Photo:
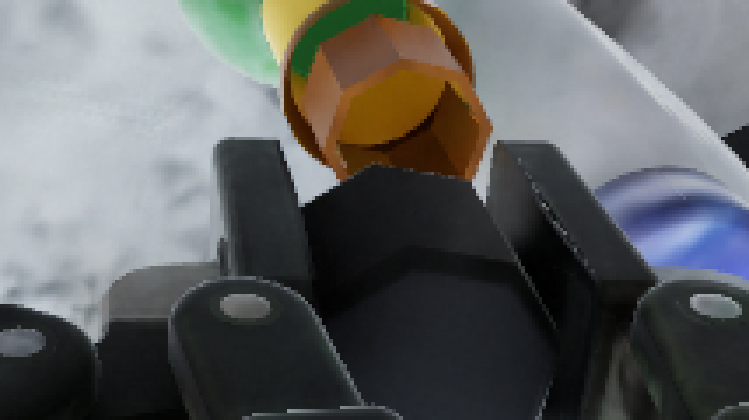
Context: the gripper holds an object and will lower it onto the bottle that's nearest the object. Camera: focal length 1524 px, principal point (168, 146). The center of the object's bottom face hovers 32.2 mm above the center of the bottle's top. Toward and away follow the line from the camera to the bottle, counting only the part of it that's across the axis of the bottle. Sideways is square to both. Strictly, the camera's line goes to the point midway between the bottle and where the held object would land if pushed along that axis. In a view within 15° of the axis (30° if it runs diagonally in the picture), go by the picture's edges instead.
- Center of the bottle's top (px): (408, 139)
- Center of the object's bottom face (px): (386, 269)
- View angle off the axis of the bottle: 25.8°
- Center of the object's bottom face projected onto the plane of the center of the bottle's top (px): (334, 153)
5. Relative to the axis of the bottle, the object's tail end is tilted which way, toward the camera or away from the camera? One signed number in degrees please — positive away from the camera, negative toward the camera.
0.9
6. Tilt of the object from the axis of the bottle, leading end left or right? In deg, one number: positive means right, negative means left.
1.4
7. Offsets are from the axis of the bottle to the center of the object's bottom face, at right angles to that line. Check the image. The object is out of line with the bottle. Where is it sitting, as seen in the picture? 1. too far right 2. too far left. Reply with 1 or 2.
2
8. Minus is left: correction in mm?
9.1 mm
